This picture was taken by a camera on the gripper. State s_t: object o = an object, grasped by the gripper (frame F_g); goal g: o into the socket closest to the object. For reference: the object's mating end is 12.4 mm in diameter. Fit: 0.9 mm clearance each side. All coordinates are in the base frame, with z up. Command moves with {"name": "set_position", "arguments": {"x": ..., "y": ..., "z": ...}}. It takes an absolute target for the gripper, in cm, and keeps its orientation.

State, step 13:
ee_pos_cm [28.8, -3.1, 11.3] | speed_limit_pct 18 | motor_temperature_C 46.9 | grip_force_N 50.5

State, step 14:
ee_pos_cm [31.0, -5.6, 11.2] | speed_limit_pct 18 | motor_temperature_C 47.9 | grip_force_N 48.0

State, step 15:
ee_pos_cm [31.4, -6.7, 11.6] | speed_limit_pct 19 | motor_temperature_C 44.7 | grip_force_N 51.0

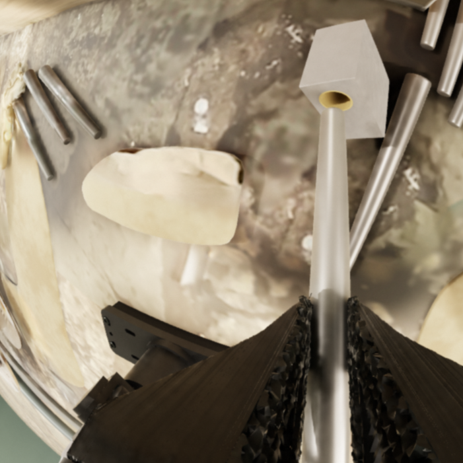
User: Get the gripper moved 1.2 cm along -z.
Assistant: {"name": "set_position", "arguments": {"x": 31.4, "y": -6.7, "z": 10.4}}

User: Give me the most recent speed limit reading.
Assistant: 19%
